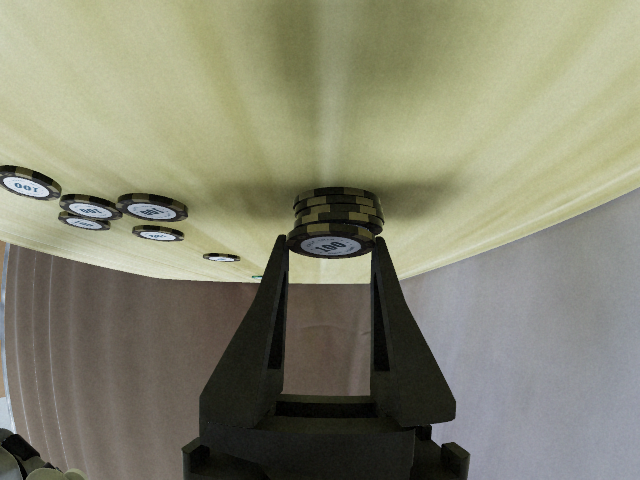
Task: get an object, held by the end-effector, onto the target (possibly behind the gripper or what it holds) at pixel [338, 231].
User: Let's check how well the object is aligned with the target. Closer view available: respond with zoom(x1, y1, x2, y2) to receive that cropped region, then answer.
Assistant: zoom(260, 130, 450, 320)
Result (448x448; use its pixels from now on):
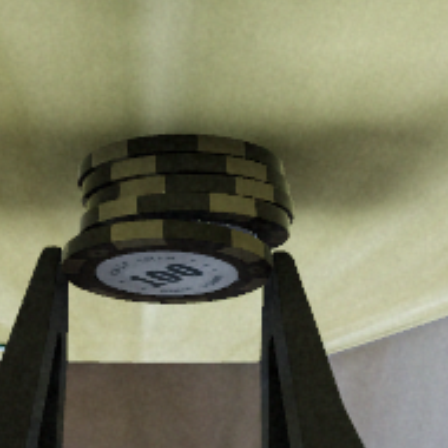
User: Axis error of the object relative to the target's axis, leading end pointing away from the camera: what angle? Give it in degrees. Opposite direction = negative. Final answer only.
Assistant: 7
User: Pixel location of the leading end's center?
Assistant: (167, 259)
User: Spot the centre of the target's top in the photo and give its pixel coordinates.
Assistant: (184, 240)
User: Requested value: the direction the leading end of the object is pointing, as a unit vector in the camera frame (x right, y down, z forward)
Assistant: [0.03, -0.94, 0.33]
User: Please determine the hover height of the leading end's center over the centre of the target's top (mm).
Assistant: 3.7 mm
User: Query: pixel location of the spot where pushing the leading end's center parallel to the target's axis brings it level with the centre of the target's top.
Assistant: (167, 240)
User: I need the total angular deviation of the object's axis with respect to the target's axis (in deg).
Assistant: 7°
